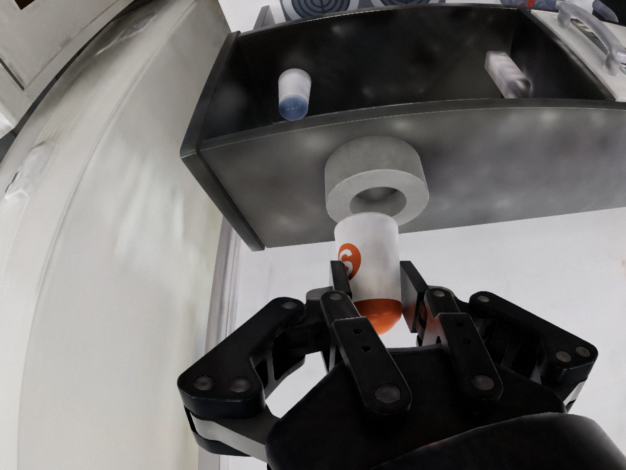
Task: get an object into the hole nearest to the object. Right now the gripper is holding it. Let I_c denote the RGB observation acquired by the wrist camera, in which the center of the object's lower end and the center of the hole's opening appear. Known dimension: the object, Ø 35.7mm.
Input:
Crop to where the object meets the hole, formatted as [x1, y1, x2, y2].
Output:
[210, 120, 500, 410]
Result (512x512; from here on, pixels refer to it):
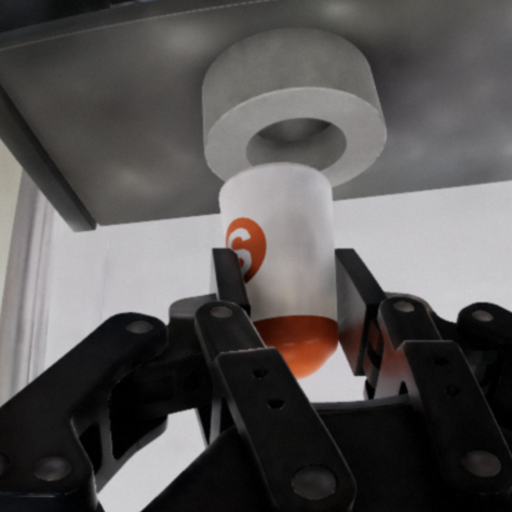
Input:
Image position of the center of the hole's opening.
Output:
(296, 149)
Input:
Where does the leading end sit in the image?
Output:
(274, 190)
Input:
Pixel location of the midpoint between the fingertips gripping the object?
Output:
(279, 276)
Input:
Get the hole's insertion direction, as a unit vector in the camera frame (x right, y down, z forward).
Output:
[-0.01, -0.87, 0.50]
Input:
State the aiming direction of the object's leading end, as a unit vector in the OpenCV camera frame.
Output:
[-0.01, -0.88, 0.48]
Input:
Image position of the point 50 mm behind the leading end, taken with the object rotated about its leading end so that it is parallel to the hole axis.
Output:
(288, 344)
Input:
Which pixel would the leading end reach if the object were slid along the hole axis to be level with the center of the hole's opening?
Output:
(268, 130)
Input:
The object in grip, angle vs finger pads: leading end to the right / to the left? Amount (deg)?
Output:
0°
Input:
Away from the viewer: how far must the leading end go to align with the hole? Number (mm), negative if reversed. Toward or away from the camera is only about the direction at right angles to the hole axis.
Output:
13
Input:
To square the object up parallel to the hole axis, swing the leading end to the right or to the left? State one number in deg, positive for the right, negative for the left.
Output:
0
